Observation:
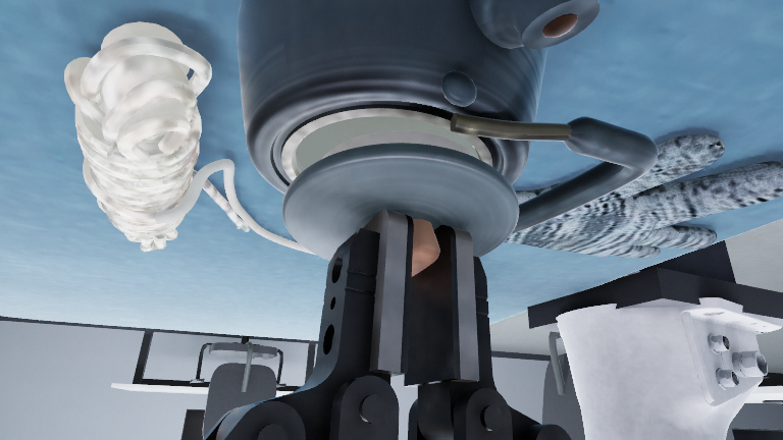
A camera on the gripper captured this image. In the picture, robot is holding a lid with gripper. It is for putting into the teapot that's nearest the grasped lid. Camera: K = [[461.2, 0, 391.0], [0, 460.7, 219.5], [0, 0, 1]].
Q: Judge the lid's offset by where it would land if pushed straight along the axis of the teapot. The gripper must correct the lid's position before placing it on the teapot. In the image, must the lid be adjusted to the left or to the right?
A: To the left
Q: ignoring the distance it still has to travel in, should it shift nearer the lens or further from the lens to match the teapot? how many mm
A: further from the lens, 2.2 mm
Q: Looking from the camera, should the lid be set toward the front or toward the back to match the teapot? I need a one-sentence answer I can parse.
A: It should be set toward the back.
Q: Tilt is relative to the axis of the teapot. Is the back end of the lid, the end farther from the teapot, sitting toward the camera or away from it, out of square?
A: Toward the camera
